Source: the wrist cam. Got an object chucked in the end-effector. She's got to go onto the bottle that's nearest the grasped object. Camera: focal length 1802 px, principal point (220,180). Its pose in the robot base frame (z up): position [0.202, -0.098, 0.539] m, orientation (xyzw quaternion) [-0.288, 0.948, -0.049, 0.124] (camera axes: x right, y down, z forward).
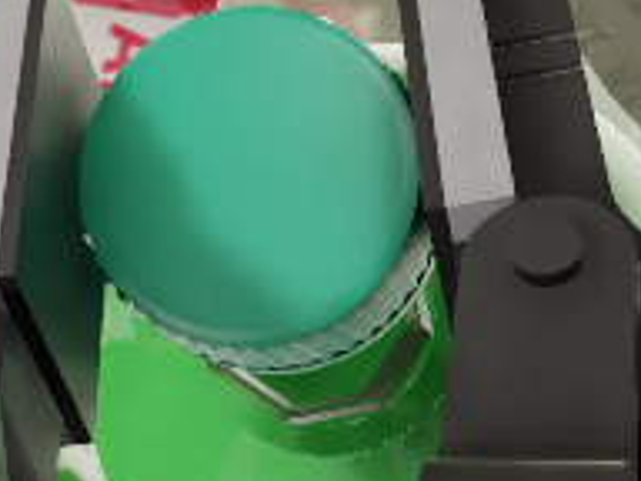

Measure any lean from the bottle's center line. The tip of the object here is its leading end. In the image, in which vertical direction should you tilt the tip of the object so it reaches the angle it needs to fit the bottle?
Up
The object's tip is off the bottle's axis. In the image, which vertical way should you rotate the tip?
Up
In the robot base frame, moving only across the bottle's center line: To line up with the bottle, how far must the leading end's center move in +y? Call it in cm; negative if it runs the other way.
0.64
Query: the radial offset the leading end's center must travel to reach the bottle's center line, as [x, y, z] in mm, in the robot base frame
[-1.3, 6.4, 0.0]
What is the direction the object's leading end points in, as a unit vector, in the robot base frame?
[-0.01, 0.03, -1.00]
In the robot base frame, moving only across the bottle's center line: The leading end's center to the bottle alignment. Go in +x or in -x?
-x
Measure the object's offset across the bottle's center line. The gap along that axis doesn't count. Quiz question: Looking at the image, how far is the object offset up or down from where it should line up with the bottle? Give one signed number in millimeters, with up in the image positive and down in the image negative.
+6.0 mm
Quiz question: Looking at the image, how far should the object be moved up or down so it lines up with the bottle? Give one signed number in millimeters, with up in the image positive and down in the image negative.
-6.0 mm
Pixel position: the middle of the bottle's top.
(304,302)
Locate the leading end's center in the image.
(277,206)
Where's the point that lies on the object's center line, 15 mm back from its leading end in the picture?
(247,174)
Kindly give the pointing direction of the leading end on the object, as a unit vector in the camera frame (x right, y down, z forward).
[0.20, 0.20, 0.96]
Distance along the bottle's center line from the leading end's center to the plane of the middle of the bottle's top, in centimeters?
Hard to tell from nearly end-on: roughly 1.40 to 3.50 cm. A look from the side would settle it.
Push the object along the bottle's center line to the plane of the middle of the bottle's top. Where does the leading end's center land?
(327,248)
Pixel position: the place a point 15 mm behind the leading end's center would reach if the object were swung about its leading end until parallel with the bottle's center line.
(247,180)
